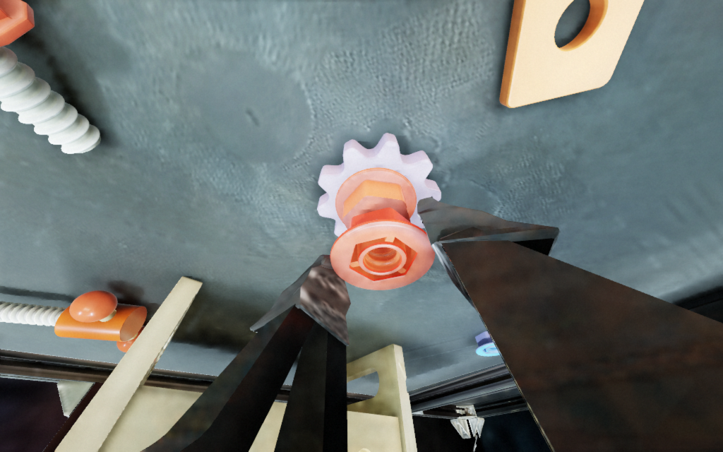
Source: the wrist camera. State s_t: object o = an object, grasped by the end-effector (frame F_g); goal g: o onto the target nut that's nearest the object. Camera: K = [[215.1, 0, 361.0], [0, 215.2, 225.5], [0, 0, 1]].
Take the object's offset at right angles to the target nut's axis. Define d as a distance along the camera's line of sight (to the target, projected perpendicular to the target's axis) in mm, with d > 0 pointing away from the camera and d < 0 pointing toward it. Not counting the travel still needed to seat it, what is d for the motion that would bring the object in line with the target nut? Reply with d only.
-2
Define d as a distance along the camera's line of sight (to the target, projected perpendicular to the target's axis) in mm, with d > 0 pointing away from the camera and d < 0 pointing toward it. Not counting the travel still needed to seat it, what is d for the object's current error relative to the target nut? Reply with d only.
2
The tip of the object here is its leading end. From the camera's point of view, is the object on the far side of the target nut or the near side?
The far side
